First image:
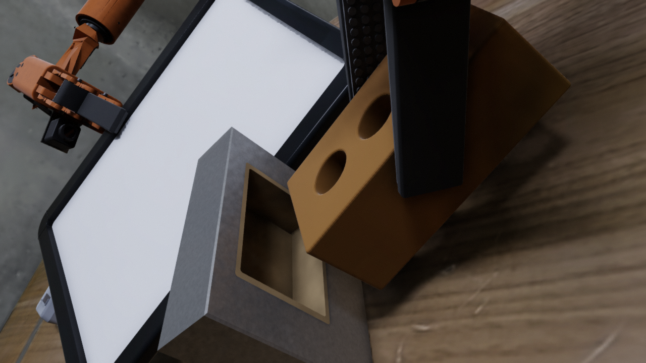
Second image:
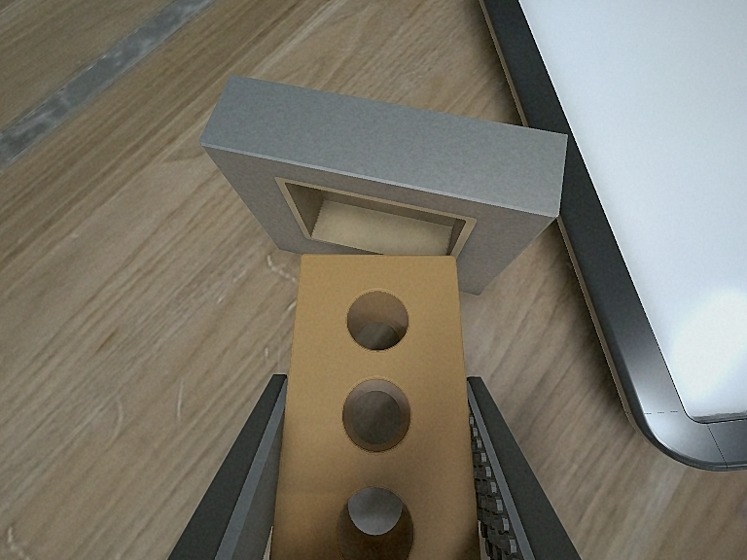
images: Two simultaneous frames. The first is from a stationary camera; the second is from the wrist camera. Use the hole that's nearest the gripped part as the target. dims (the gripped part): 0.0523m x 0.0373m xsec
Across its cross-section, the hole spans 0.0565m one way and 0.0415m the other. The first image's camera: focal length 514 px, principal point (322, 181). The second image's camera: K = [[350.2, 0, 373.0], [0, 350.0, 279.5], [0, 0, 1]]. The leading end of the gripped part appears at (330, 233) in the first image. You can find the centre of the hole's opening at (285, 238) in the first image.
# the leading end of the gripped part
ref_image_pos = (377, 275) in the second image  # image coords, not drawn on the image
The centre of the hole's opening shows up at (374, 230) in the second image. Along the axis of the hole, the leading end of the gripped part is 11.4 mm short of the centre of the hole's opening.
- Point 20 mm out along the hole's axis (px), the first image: (319, 211)
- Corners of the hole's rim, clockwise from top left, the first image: (249, 168), (319, 214), (325, 317), (240, 271)
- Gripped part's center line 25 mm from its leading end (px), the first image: (368, 189)
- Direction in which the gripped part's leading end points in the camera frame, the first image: [-0.60, 0.75, 0.29]
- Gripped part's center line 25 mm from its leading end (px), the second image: (377, 339)
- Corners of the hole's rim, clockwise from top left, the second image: (283, 181), (466, 220), (444, 268), (311, 237)
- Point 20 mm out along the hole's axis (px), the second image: (360, 282)
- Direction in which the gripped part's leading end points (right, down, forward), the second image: [0.02, -0.92, 0.38]
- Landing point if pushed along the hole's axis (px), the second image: (384, 248)
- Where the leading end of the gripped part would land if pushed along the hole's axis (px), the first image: (311, 247)

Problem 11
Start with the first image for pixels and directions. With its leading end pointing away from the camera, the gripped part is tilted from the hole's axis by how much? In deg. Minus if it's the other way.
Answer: -8

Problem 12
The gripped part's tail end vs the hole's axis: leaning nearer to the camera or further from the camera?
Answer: Further

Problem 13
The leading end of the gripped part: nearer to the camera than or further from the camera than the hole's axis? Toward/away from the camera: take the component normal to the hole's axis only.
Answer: Further

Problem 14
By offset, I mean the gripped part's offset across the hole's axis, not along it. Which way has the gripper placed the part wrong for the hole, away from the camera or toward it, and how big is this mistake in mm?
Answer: Away from the camera, 11.8 mm.

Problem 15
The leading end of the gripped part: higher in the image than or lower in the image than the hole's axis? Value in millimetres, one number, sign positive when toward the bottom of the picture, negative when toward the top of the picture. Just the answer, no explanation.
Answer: 9.5

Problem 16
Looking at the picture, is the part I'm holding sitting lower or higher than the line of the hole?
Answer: lower
